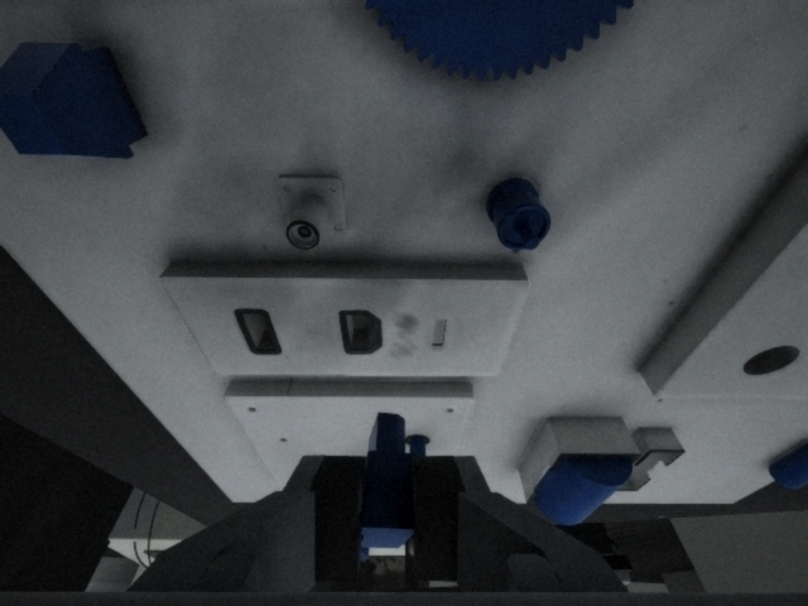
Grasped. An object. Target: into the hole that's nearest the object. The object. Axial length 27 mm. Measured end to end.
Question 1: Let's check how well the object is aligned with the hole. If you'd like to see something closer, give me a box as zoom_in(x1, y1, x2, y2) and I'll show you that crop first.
zoom_in(230, 260, 530, 560)
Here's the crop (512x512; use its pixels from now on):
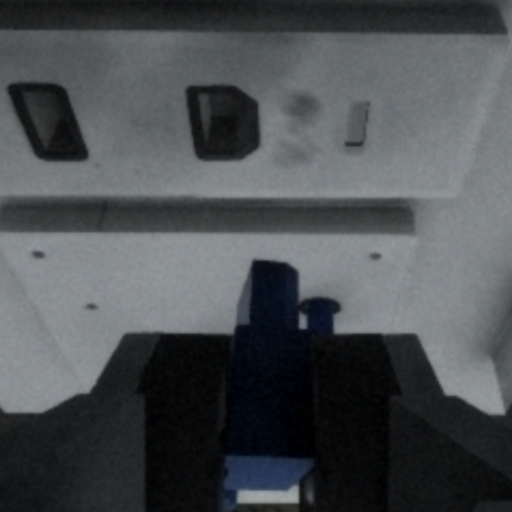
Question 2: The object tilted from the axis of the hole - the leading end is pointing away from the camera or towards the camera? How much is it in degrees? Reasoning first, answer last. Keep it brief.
If it were straight, the object would be seen about 62° from end-on
It's seen about 65° from end-on
Its rear end leans 65 - 62 = 3° away from the camera, so its leading end points towards the camera
Answer: Towards, 3°
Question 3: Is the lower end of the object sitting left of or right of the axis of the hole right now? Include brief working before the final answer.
Leading end at (267, 285), hole at (224, 125)
Gap along the axis ≈ 34.8 mm
Pushed straight in, it lands at (273, 132)
Its miss has a component of 49.3 px right
Scale that way ≈ 4.74 px/mm
Offset = 49.3 / 4.74 = 10.4 mm
Answer: Right
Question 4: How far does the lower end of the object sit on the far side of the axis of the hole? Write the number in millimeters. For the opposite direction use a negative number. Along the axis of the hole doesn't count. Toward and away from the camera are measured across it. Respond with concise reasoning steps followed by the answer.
Leading end at (267, 285), hole at (224, 125)
Gap along the axis ≈ 34.8 mm
Pushed straight in, it lands at (273, 132)
Its miss has a component of 3.4 px away from the camera
Scale that way ≈ 3.2 px/mm
Offset = 3.4 / 3.2 = 1.1 mm
Answer: 1.1
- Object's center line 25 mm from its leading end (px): (261, 459)
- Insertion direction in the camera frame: [0.00, -0.67, 0.74]
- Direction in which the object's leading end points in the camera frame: [0.00, -0.71, 0.70]
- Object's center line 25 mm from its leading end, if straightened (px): (261, 456)
